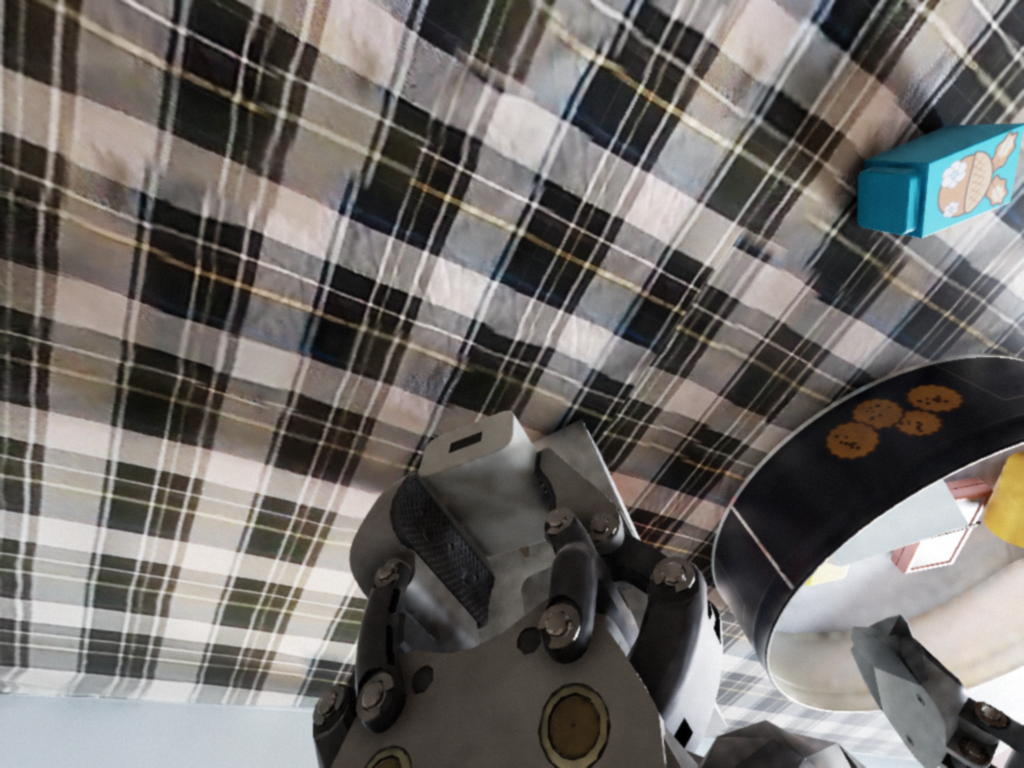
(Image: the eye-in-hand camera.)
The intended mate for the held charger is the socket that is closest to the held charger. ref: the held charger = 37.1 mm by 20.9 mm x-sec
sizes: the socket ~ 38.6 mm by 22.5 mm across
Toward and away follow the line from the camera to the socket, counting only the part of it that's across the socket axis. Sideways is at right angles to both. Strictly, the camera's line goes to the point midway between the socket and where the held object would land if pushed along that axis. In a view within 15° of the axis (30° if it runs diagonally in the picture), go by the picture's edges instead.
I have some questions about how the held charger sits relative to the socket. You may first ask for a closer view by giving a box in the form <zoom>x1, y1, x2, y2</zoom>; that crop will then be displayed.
<zoom>320, 438, 650, 768</zoom>
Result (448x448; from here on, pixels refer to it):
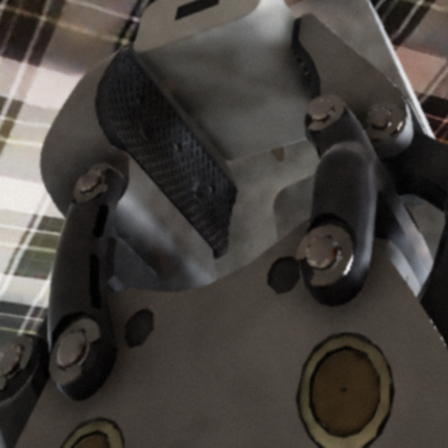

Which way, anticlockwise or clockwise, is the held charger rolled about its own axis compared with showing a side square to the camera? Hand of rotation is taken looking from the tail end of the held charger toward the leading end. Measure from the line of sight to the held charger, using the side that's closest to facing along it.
clockwise

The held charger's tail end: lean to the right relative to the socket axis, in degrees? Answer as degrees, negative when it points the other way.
1

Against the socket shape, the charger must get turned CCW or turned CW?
CCW

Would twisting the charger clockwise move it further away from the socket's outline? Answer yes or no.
Yes

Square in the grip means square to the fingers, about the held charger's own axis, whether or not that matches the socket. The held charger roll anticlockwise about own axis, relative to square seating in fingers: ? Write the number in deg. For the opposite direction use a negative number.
-7

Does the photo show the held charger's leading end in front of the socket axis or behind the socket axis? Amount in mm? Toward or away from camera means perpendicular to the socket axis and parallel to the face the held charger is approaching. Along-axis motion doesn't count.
behind, 19.8 mm

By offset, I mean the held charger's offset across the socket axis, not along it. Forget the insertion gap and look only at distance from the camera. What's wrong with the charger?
Too far from the camera.
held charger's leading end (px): (300, 150)
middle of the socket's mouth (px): (336, 201)
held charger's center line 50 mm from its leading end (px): (223, 41)
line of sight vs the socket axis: 37°
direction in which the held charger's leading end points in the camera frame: [0.45, 0.76, 0.47]
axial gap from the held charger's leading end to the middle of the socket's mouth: 3.1 mm
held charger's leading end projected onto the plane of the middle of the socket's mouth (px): (305, 155)
